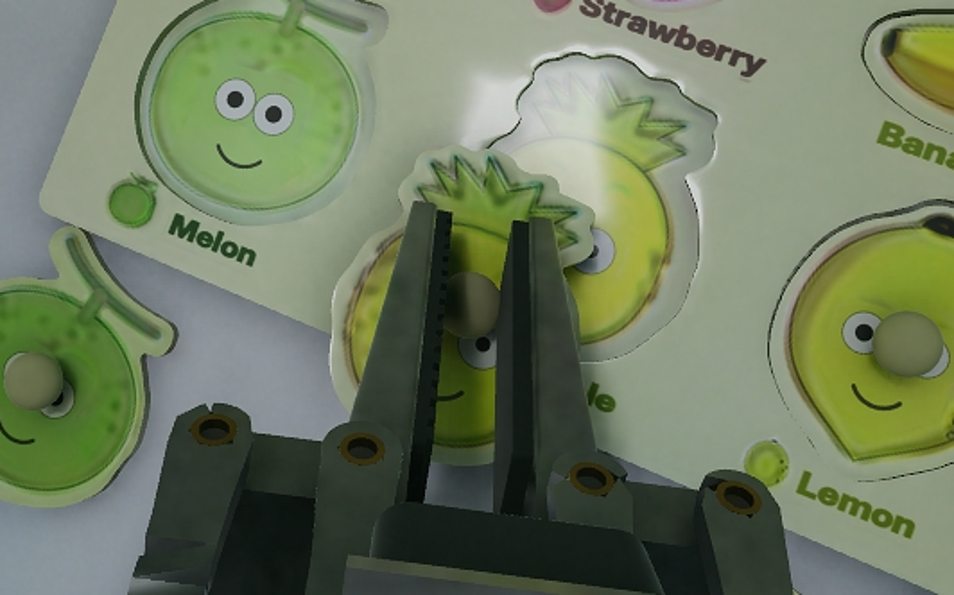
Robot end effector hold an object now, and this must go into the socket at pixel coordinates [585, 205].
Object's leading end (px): (464, 303)
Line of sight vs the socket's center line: 5 deg
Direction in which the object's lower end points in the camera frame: [-0.04, 0.16, 0.99]
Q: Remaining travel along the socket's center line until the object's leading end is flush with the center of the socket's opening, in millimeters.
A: Can't tell exactly from nearly end-on: probably 0 to 23 mm. A look from the side would settle it.
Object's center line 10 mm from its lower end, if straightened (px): (457, 302)
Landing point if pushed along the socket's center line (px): (470, 303)
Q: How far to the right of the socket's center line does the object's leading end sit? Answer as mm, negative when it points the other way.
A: -24
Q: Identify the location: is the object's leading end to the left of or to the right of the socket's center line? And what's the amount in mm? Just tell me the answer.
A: 24 mm left
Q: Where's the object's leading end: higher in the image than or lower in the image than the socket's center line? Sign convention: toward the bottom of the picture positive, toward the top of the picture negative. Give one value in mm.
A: 20
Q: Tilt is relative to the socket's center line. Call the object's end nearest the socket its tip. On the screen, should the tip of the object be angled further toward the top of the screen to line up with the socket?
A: Yes
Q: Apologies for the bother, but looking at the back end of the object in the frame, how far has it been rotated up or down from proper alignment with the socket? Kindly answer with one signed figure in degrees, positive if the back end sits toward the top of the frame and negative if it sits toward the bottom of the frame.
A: +5°
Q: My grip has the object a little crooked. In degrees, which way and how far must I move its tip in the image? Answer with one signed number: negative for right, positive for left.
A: -11°
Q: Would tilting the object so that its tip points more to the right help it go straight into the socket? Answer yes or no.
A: yes
